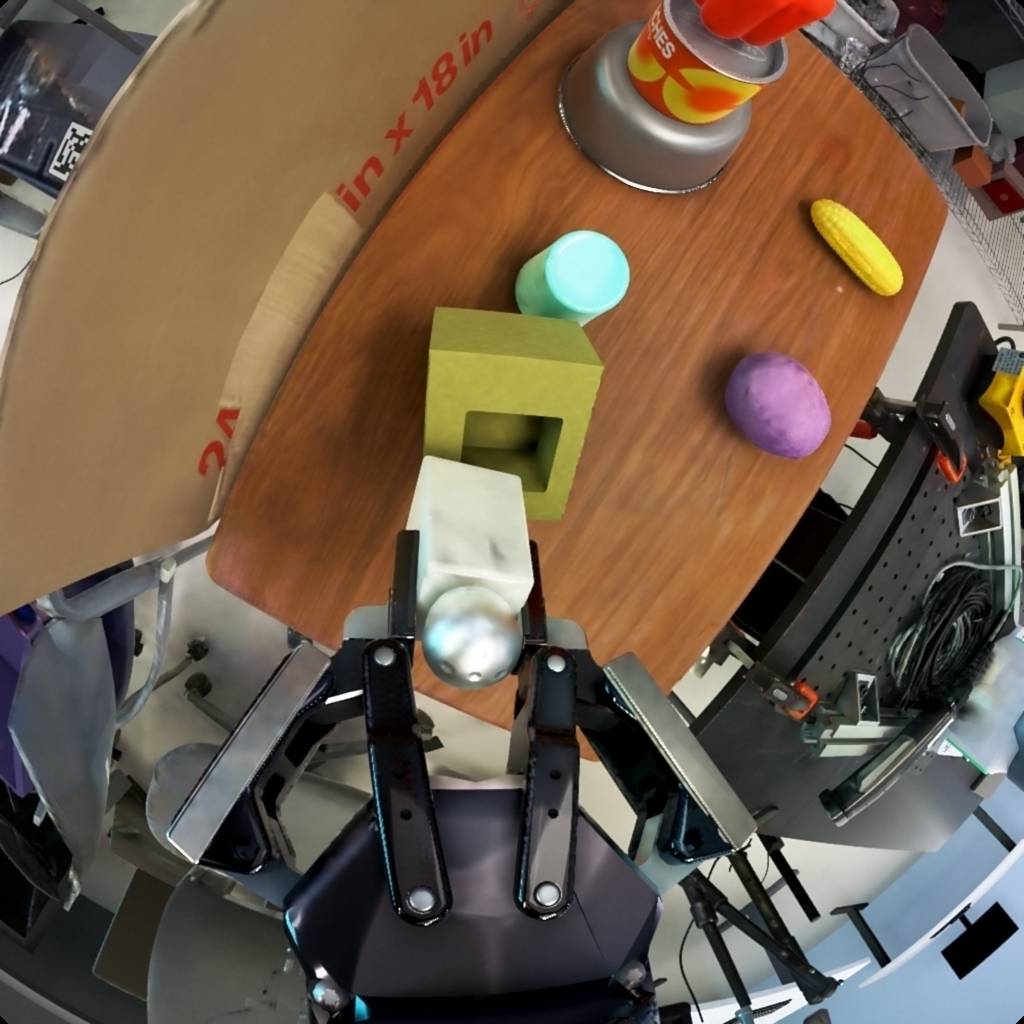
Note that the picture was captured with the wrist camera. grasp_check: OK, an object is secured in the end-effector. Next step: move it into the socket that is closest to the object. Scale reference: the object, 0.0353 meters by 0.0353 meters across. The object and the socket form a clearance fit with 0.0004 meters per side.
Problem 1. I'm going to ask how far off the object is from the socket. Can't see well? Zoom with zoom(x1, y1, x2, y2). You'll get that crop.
zoom(270, 240, 770, 740)
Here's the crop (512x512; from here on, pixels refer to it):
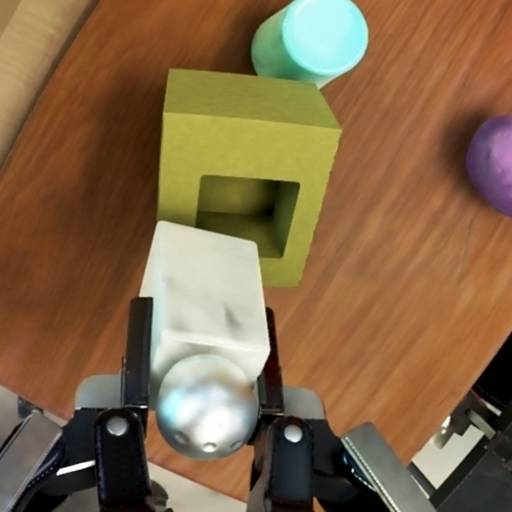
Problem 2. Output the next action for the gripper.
Swing the object's tail end 2° to the left and 11° away from the viewer, pivoting on its leading end. Turn it 11° anticlockwise, as seen from its tail end. Move the object 19.4 mm to the right and 8.5 mm toward the viewer. Then guide it straight in.
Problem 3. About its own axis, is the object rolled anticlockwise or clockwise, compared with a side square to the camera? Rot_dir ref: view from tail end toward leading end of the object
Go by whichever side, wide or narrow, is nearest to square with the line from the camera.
Clockwise
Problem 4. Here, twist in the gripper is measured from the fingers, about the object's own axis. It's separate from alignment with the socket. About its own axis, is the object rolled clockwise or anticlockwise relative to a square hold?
Clockwise
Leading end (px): (195, 273)
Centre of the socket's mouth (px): (244, 219)
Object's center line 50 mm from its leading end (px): (202, 366)
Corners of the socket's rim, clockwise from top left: (200, 174), (301, 182), (282, 258), (192, 253)
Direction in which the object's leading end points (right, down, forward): [-0.12, -0.52, 0.85]
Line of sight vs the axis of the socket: 36°
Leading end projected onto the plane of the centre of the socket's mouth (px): (194, 241)
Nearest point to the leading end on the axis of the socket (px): (249, 250)
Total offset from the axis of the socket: 21.2 mm
